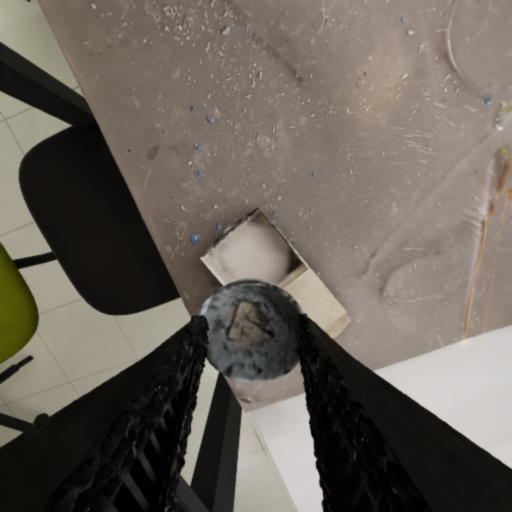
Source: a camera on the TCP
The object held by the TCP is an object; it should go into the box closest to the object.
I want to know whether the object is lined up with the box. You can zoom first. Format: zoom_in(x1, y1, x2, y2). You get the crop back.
zoom_in(190, 140, 430, 380)
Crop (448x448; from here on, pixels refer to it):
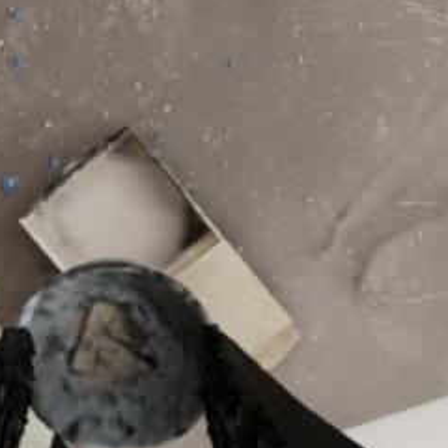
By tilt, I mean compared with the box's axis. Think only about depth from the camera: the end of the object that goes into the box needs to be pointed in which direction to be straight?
Toward the camera
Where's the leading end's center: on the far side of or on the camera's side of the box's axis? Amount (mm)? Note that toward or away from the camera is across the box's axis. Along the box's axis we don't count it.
far side, 23 mm
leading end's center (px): x=115, y=339
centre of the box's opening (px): x=121, y=231
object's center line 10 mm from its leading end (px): x=114, y=356
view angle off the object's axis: 24°
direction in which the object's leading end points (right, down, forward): [0.01, -0.10, 0.99]
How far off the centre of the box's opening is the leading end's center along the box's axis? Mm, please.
Can't tell exactly from nearly end-on: about 23 to 38 mm. A look from the side would help.
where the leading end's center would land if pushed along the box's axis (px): x=118, y=292
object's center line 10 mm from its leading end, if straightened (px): x=114, y=359
